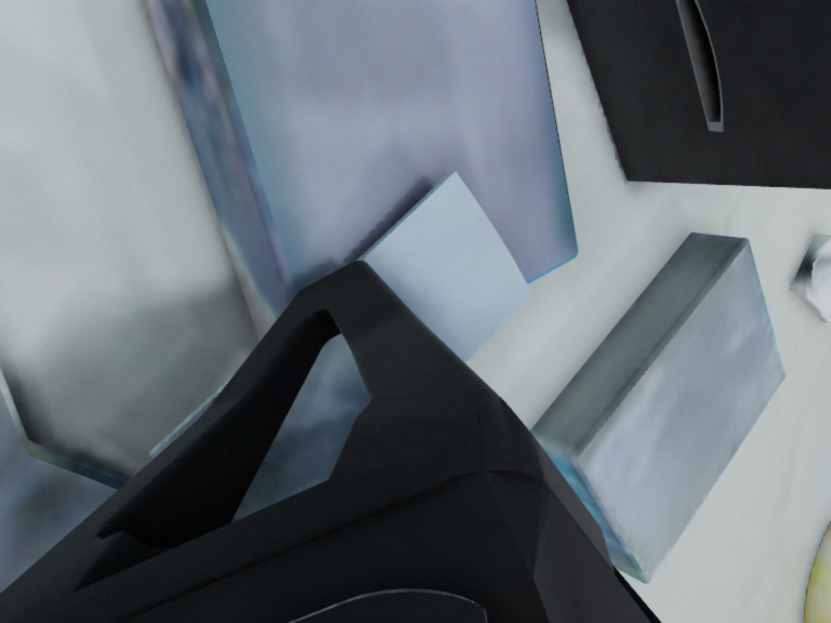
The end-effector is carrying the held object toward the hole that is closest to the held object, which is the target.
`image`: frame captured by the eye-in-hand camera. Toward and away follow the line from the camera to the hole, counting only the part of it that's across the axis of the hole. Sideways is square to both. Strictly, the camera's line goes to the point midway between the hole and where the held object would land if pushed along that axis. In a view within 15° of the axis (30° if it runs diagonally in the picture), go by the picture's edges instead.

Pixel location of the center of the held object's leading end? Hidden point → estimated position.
[496, 236]

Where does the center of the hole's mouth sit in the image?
[702, 57]

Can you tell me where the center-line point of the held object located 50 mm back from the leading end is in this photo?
[315, 411]

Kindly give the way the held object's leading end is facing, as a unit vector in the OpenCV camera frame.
[0.71, -0.68, 0.18]

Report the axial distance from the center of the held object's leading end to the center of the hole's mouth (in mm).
77.7 mm

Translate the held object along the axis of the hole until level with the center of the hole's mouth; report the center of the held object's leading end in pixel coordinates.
[692, 44]

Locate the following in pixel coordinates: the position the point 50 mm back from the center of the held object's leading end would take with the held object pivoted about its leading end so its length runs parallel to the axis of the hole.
[321, 407]

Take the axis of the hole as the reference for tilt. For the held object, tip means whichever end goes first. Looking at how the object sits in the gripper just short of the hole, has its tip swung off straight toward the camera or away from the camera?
Its tip has swung 13° toward the camera.

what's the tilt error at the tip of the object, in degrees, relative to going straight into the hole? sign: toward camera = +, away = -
+13°
